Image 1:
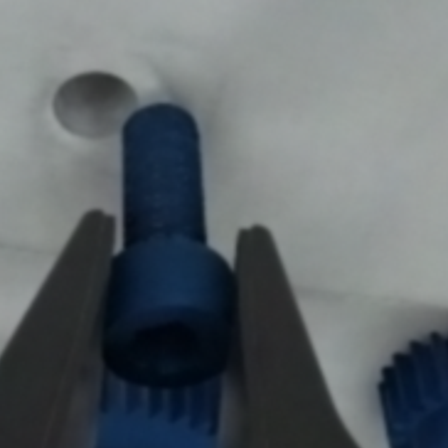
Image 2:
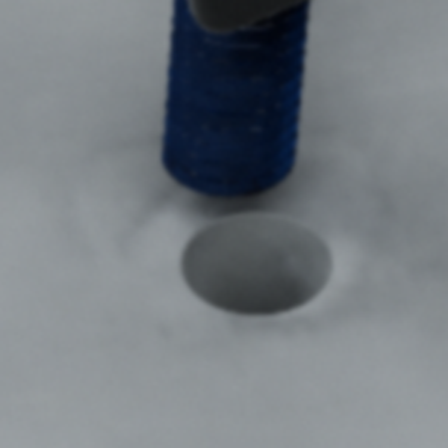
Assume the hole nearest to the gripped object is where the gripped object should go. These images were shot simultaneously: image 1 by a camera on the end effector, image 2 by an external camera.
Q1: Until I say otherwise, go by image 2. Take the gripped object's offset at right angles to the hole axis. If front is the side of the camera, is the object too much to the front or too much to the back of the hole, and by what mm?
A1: Too much to the back, 6.7 mm.
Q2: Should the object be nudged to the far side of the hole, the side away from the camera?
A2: No
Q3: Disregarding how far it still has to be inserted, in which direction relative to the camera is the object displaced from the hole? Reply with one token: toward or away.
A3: away
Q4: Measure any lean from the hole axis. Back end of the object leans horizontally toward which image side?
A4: Right
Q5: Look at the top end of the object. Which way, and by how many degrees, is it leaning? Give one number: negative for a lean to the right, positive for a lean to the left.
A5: -4°
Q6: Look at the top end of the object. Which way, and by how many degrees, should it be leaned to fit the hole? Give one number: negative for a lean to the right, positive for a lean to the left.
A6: +4°
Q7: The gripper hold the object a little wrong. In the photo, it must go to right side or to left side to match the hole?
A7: Right side
